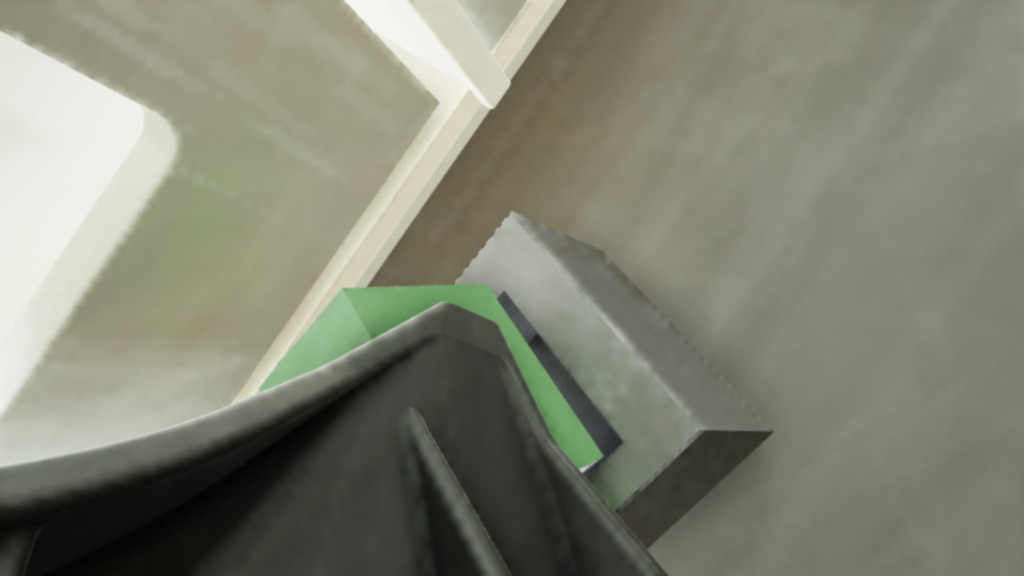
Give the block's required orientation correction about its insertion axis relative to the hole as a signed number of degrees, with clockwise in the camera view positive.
-8°

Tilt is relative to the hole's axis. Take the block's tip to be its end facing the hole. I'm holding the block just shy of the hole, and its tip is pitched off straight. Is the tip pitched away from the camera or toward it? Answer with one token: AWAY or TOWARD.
AWAY

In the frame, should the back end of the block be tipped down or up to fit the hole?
up

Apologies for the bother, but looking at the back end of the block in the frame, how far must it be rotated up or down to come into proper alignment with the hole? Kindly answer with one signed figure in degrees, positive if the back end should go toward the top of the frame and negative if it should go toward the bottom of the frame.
+11°
